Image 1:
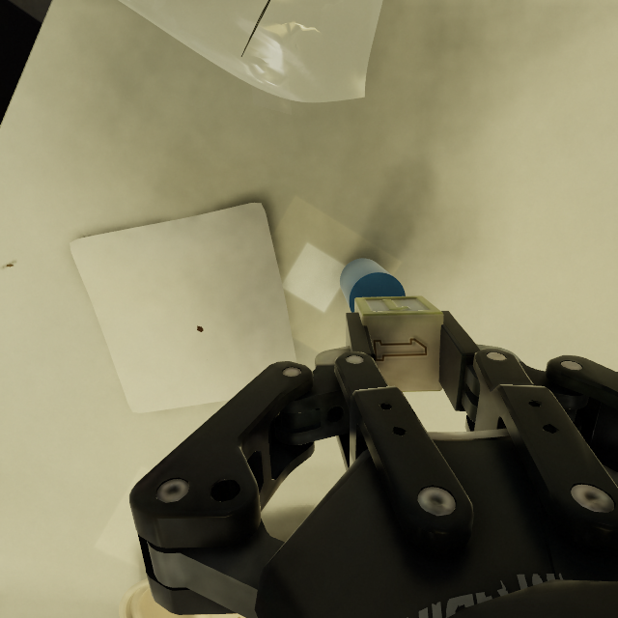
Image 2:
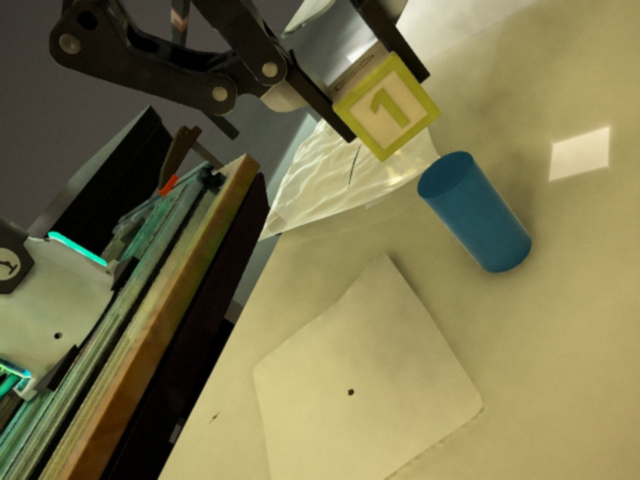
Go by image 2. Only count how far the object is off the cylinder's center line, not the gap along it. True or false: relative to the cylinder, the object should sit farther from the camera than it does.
True

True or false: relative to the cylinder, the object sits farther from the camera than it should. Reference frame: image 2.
False

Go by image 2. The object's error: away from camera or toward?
Toward the camera.

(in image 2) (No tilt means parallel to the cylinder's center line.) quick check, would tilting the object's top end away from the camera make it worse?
yes

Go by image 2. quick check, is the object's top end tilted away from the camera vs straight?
yes

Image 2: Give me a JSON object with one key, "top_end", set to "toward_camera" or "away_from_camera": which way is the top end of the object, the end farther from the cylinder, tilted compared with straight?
{"top_end": "away_from_camera"}
